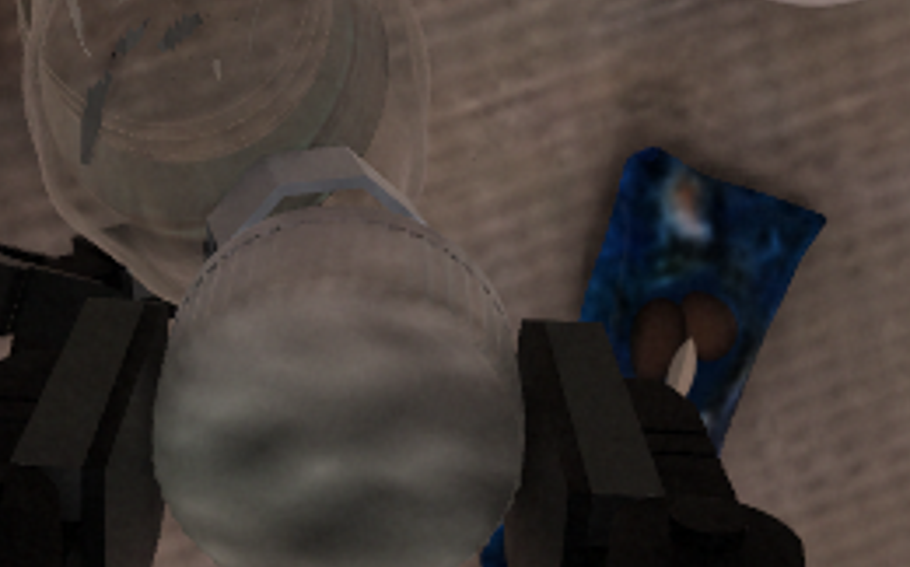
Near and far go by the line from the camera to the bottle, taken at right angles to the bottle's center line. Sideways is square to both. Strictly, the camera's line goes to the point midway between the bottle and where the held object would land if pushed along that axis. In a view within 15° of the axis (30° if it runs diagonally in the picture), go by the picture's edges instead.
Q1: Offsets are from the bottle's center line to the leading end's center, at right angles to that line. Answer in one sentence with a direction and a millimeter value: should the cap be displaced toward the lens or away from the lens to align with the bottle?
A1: It should be displaced 8.3 mm away from the lens.

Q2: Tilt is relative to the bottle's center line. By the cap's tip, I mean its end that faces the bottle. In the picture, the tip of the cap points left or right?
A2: right

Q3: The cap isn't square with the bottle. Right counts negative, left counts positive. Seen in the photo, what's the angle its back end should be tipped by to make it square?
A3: -13°

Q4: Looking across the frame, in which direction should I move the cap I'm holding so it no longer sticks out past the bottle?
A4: To the right.

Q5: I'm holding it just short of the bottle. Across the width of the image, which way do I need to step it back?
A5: To the right.
